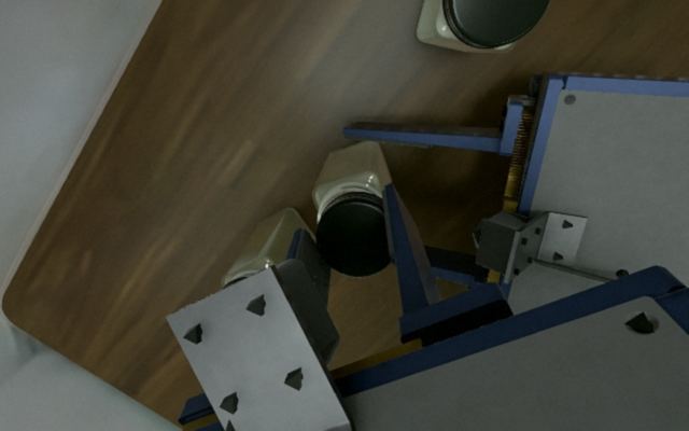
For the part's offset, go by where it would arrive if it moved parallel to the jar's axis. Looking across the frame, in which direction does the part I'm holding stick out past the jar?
To the right.
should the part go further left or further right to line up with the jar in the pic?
further left
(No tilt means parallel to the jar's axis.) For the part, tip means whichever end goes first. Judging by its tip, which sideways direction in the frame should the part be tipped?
Left
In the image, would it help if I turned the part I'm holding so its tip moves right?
No
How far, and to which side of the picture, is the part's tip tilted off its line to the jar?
4° to the right
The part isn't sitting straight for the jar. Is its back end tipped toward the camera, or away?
Toward
